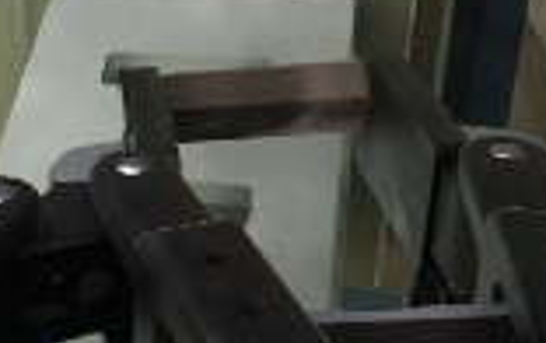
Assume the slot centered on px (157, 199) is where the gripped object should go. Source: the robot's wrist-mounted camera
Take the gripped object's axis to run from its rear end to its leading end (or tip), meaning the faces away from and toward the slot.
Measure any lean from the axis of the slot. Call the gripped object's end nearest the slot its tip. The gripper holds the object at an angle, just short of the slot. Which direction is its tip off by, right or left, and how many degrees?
Left, 7 degrees

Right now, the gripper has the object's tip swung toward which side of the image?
Left

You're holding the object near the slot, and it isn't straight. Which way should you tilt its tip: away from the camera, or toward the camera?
toward

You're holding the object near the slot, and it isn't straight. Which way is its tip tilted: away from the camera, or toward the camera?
away

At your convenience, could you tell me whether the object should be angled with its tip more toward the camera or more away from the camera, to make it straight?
Toward

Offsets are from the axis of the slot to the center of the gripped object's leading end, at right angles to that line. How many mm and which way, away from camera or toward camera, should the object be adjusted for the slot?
4.1 mm away from the camera.

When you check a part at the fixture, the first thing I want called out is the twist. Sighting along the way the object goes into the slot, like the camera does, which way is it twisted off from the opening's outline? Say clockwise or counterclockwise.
counterclockwise

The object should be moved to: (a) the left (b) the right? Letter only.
a

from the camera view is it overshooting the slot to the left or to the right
to the right
